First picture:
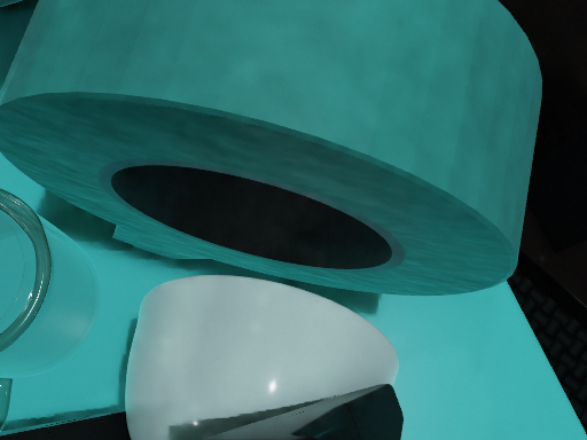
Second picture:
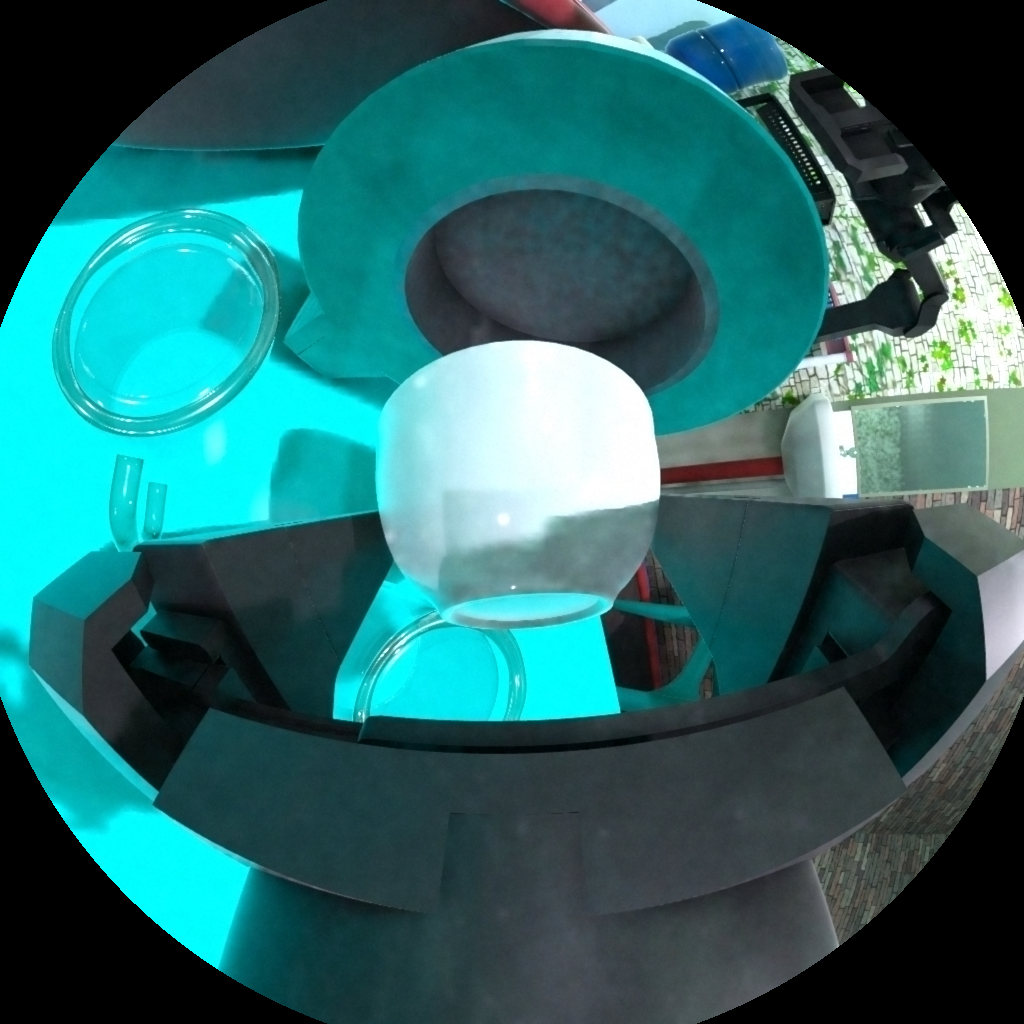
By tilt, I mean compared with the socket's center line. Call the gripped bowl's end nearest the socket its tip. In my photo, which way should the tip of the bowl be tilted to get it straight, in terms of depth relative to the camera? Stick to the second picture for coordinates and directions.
Toward the camera

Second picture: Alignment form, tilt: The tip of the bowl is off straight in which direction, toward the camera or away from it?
The tip is off straight by 15° away from the camera.

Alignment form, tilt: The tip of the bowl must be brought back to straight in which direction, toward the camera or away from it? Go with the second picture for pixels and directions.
The tip must be brought back 15° toward the camera.

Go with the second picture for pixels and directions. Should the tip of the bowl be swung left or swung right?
It should be swung right.

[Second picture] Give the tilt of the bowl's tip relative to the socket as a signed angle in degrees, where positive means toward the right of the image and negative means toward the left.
-12°

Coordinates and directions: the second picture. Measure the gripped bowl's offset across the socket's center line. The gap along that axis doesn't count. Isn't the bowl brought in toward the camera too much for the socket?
No

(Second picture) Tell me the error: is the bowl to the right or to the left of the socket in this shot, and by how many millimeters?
To the left, 3.0 millimeters

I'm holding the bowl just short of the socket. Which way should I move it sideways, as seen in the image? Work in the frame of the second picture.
Right.

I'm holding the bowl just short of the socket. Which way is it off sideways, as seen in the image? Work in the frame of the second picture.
Left.
